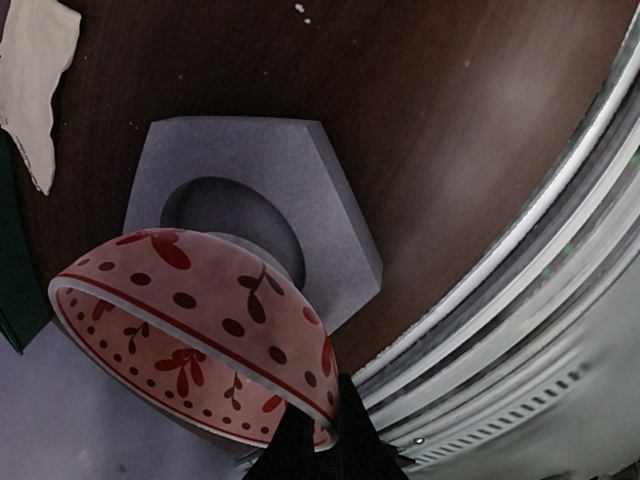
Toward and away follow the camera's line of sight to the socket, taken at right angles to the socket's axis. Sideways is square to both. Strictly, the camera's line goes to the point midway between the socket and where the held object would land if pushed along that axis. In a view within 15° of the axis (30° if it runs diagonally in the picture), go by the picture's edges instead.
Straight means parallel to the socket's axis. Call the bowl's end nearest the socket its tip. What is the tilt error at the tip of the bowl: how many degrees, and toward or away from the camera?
8° toward the camera

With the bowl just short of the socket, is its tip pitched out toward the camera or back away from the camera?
Out toward the camera

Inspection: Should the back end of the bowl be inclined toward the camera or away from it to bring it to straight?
The back end should be inclined 8° toward the camera.

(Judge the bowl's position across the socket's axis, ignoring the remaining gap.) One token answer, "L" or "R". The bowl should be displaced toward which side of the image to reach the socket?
L

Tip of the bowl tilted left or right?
Left
